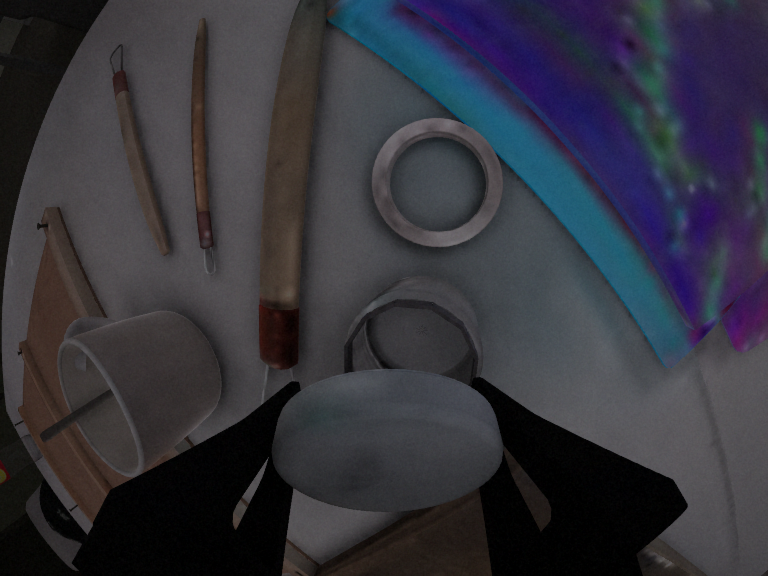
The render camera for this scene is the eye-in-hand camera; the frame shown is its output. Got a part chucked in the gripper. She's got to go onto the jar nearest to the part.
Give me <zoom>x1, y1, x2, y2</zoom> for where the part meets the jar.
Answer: <zoom>140, 130, 570, 560</zoom>
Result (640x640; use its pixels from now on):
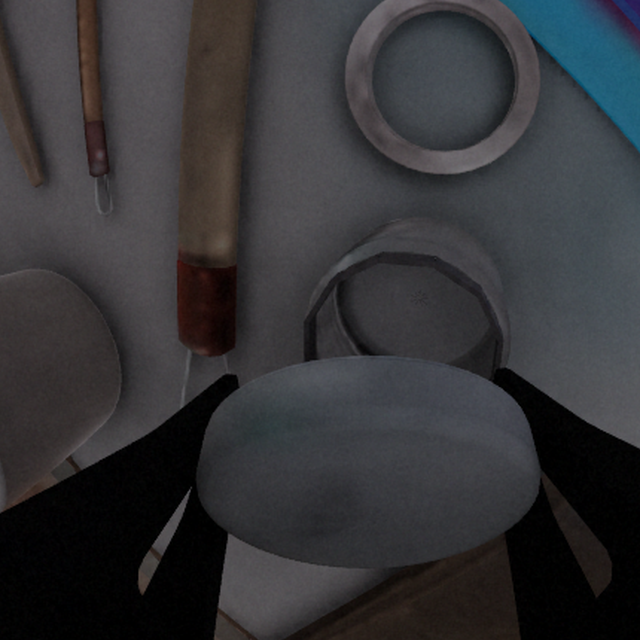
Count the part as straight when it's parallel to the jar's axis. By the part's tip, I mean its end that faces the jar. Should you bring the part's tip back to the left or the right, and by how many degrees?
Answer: The right, 16°
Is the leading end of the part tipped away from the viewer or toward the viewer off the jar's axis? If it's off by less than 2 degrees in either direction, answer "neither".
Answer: toward
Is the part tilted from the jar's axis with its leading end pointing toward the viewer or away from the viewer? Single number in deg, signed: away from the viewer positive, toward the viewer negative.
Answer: -19
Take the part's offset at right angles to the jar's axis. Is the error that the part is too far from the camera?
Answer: Yes
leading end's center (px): (368, 465)
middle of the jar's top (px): (400, 357)
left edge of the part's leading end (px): (205, 444)
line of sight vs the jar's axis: 26 degrees
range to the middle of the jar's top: 13.4 cm
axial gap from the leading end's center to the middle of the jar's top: 0.0446 m
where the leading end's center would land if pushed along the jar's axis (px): (401, 365)
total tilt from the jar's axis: 25 degrees
